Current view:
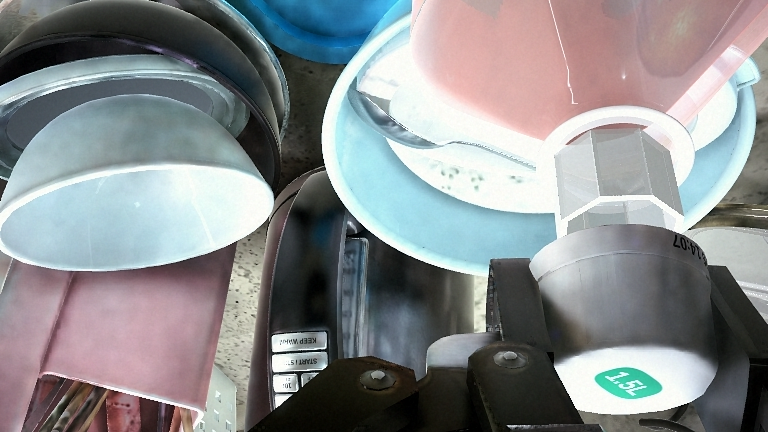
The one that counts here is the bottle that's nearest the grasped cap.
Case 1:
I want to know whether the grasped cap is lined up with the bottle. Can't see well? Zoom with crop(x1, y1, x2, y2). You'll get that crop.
crop(358, 22, 768, 432)
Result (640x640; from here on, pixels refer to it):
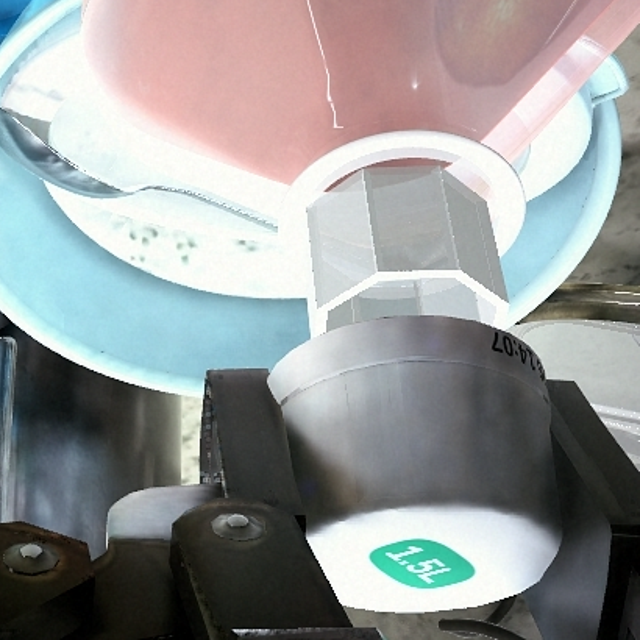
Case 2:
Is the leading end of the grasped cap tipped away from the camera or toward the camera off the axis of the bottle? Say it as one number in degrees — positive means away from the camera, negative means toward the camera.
-6
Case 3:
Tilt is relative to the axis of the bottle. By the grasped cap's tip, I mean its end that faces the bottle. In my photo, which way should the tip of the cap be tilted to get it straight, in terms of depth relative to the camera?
Away from the camera
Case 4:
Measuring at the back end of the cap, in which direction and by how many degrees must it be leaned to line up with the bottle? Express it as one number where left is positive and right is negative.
-2°
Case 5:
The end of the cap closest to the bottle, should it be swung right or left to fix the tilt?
It should be swung left.
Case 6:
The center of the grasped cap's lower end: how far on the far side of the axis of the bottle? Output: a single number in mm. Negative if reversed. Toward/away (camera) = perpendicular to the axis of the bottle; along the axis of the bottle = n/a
-11
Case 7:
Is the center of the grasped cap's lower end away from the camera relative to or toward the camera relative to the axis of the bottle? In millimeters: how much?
toward, 11 mm
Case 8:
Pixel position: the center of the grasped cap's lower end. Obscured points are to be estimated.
[401, 387]
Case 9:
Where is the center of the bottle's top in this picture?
[408, 331]
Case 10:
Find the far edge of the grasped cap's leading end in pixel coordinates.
[412, 449]
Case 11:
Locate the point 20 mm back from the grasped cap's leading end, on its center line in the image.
[419, 547]
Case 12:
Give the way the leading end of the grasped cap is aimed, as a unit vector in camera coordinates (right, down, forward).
[0.05, -0.83, 0.55]
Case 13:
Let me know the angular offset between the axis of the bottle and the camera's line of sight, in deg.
52°
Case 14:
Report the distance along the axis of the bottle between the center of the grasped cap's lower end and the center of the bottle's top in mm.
17 mm
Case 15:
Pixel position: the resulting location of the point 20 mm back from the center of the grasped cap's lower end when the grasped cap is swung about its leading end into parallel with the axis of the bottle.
[424, 538]
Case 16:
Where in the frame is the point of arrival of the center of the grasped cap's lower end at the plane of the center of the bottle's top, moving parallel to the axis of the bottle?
[385, 277]
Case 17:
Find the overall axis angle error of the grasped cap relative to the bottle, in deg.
6°
